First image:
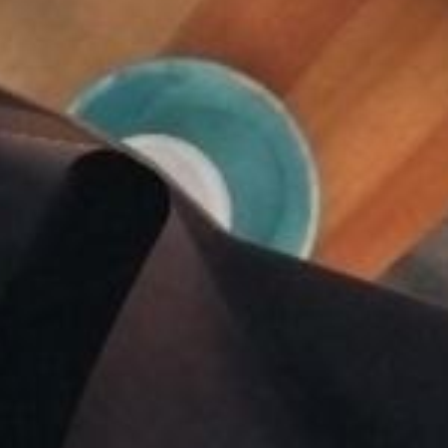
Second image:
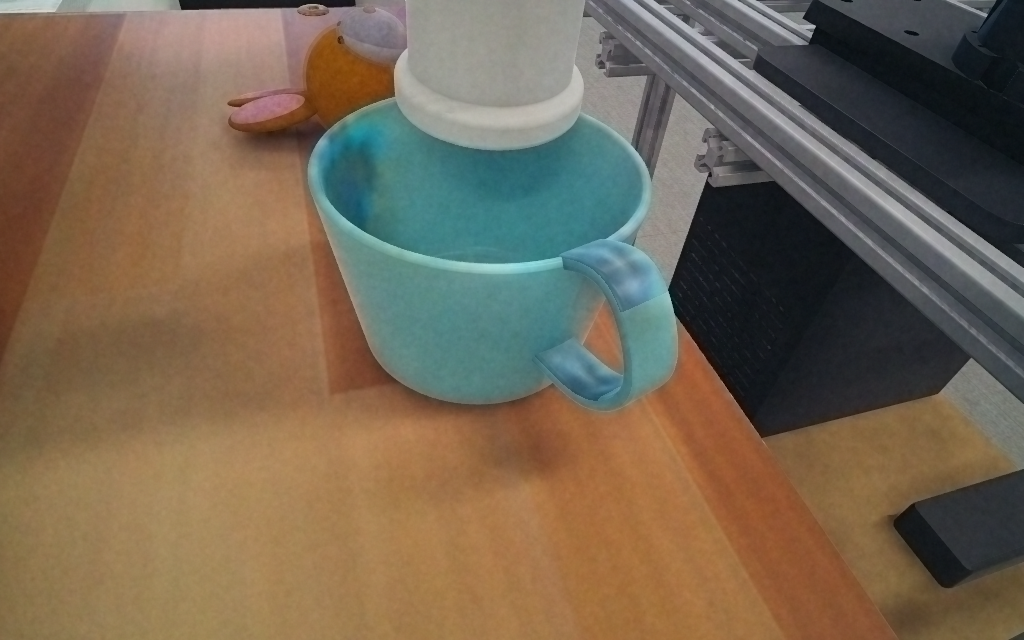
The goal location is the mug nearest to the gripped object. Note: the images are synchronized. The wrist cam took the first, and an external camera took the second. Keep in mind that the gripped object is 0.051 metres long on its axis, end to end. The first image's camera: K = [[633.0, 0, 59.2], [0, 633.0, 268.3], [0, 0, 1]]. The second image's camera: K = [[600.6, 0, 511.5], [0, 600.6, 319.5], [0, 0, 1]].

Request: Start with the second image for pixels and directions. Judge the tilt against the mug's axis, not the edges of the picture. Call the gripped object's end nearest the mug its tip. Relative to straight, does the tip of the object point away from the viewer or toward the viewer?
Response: away
